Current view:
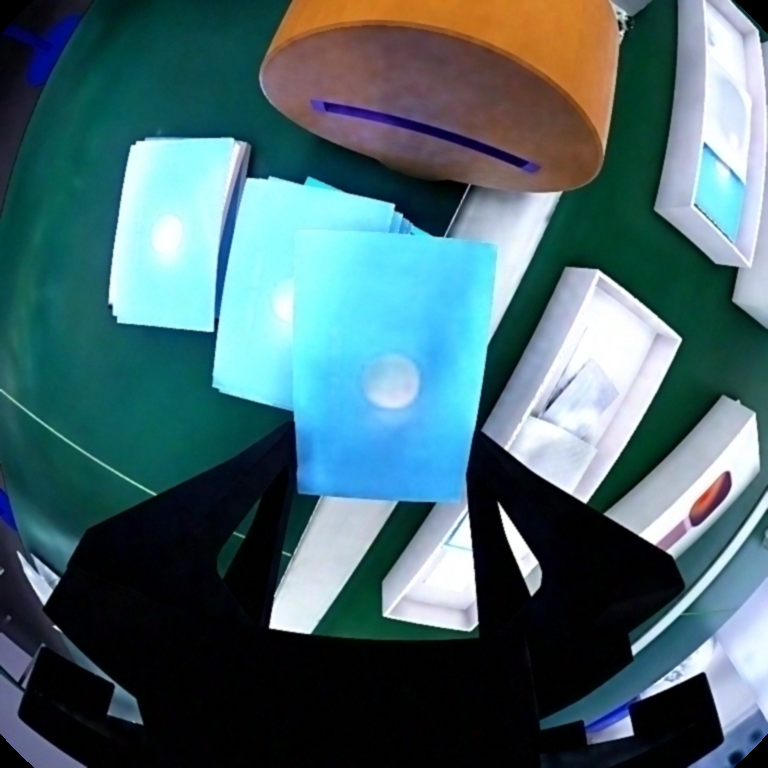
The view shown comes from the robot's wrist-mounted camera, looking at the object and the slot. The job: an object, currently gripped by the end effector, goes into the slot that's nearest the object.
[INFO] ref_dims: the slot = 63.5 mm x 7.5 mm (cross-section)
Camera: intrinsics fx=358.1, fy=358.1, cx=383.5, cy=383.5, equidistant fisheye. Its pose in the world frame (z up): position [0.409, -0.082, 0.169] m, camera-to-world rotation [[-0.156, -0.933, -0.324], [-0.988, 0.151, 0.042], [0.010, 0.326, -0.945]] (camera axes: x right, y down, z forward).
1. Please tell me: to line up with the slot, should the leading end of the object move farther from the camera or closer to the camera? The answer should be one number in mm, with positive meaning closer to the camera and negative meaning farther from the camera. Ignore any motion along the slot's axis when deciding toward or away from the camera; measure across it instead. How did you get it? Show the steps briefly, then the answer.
Leading end at (397, 233), slot at (427, 129)
Gap along the axis ≈ 34.8 mm
Pushed straight in, it lands at (430, 124)
Its miss has a component of 5.7 px closer to the camera
Scale that way ≈ 1.25 px/mm
Offset = 5.7 / 1.25 = 4.6 mm
So: -4.6
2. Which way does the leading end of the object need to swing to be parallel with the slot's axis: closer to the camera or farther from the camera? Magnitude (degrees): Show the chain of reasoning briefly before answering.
If it were straight, the object would be seen about 84° from end-on
It's seen about 84° from end-on
Its tail end leans 84 - 84 = 0°
So: 0 degrees
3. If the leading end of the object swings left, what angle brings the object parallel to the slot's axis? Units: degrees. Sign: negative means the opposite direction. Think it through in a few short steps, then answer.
Leading end at (397, 233)
50 mm back along its center line: (386, 402)
If it were straight, that would be at (352, 396)
The difference has a component of 33.8 px right
At about 3.28 px/mm, that's 33.8 / 3.28 = 10.3 mm
Its tail end leans asin(10.3 / 50) = 12° that way, so its leading end points left
So: -12
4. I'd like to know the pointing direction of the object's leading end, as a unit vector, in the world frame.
[0.98, -0.22, -0.02]
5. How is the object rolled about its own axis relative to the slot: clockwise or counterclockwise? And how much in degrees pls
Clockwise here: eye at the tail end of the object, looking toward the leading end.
1 degree counterclockwise
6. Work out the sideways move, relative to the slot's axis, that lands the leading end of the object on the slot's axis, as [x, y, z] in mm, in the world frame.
[0.1, 0.3, -4.5]
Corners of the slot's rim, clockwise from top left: (322, 101), (529, 162), (520, 168), (326, 111)
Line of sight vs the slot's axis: 67 degrees
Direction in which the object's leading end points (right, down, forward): [0.06, -0.95, -0.31]
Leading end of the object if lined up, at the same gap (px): (396, 234)
